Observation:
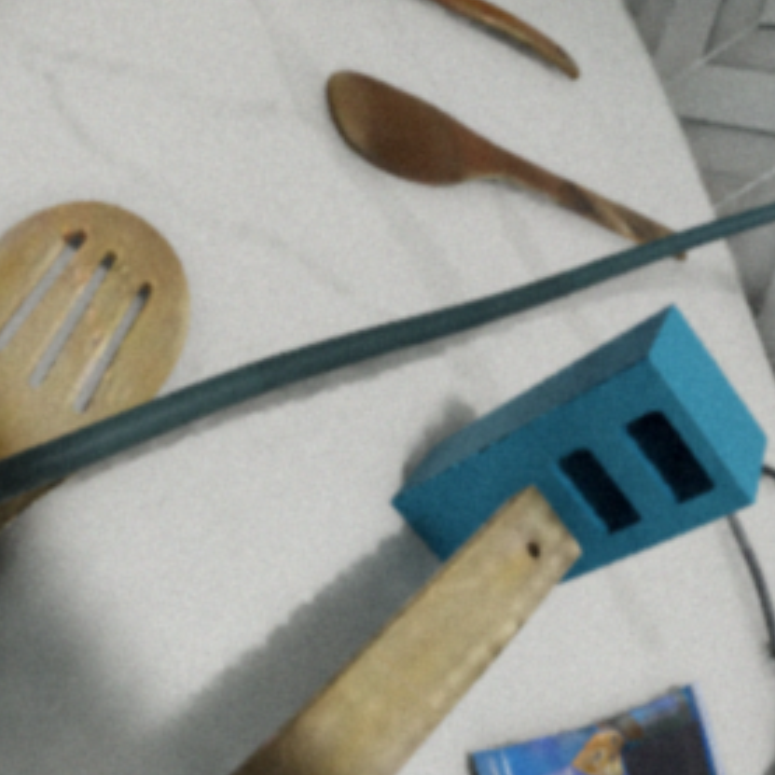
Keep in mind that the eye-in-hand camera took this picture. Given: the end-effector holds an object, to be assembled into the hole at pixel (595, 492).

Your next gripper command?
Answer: Tilt the object's back end 9° to the right and 6° away from the viewer, pivoting on its leading end. Twist it 5° clockwise, as seen from its back end. Move the object 8.4 mm to the right and 5.6 mm toward the viewer. Then push it straight in.
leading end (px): (548,522)
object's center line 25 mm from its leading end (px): (507,565)
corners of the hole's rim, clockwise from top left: (547,465), (586,445), (644,520), (604,537)
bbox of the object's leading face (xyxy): [511, 481, 585, 562]
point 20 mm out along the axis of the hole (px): (575,534)
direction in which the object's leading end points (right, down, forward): [0.46, -0.36, 0.81]
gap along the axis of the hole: 14.7 mm
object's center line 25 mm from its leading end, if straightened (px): (517,579)
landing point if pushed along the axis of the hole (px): (563,493)
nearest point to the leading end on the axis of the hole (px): (581,522)
